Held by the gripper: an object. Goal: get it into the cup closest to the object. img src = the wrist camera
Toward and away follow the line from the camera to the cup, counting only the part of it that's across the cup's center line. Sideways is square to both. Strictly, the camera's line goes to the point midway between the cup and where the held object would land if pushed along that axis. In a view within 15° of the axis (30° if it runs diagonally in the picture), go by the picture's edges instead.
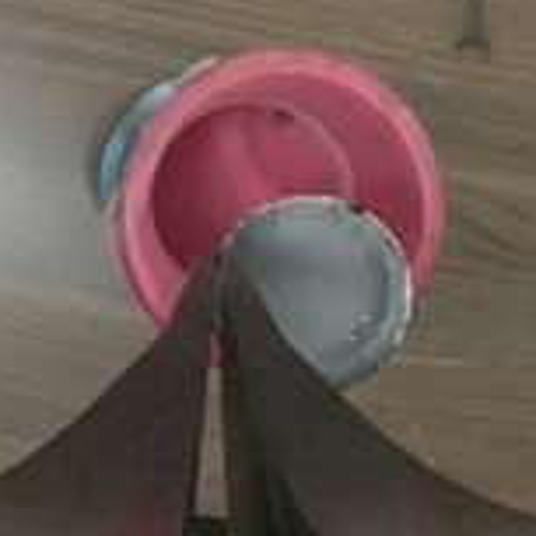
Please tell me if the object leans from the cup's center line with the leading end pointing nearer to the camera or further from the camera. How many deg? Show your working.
Leading end at (301, 286)
10 mm back along its center line: (307, 294)
If it were straight, that would be at (315, 296)
The difference has a component of 7.1 px nearer to the camera
At about 5.0 px/mm, that's 7.1 / 5.0 = 1.4 mm
Its tail end leans asin(1.4 / 10) = 8° that way, so its leading end points further from the camera
Final answer: 8° further
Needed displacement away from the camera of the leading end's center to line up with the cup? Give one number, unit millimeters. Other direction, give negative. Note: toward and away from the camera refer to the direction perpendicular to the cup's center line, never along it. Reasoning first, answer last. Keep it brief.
Leading end at (301, 286), cup at (291, 219)
Gap along the axis ≈ 6.5 mm
Pushed straight in, it lands at (292, 280)
Its miss has a component of 33.1 px further from the camera
Scale that way ≈ 4.63 px/mm
Offset = 33.1 / 4.63 = 7.1 mm
Final answer: -7.1
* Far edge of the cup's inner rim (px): (405, 286)
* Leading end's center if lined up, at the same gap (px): (299, 222)
